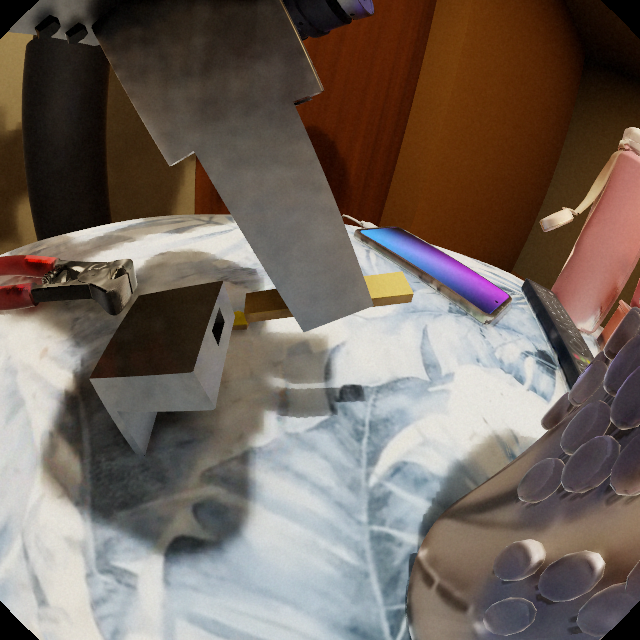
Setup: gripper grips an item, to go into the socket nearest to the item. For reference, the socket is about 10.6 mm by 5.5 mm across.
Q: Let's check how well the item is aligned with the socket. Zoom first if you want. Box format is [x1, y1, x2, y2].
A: [190, 250, 310, 370]
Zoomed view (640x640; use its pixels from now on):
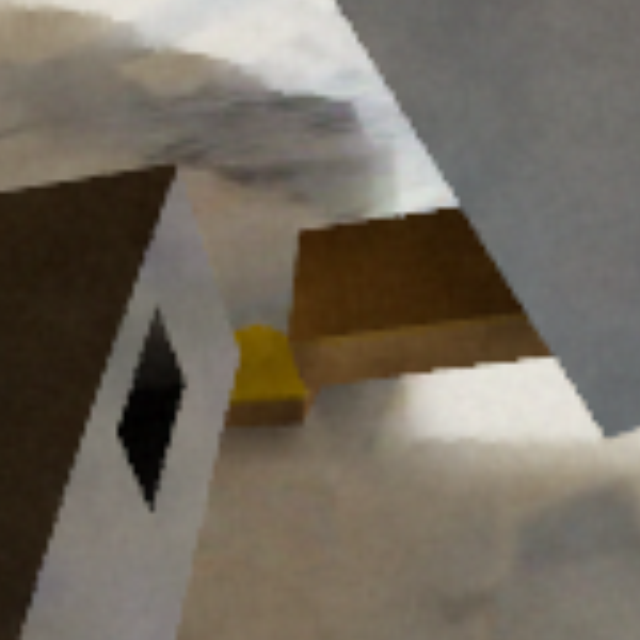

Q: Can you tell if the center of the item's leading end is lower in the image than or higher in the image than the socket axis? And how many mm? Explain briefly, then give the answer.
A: Leading end at (297, 309), socket at (153, 406)
Gap along the axis ≈ 8.6 mm
Pushed straight in, it lands at (144, 329)
Its miss has a component of 77.1 px toward the top of the picture
Scale that way ≈ 18.97 px/mm
Offset = 77.1 / 18.97 = 4.1 mm
=> Higher, 4.1 mm

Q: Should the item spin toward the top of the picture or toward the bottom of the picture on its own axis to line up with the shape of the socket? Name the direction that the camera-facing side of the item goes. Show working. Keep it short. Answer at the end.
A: Across its leading end, its midline runs from (296, 366) to (299, 255)
Matched to the socket, that would run from (292, 355) to (302, 266)
So it's rolled about 12° toward the bottom of the picture
=> Up

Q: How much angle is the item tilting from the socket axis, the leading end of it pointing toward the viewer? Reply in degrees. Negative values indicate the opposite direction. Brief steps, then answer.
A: Leading end at (297, 309)
10 mm back along its center line: (487, 282)
If it were straight, that would be at (486, 284)
The difference has a component of 1.8 px away from the viewer
At about 2.54 px/mm, that's 1.8 / 2.54 = 0.7 mm
Its back end leans asin(0.7 / 10) = 4° that way, so its leading end points toward the viewer
=> +4
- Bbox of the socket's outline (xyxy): [116, 305, 185, 513]
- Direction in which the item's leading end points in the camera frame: [-0.99, 0.14, -0.07]
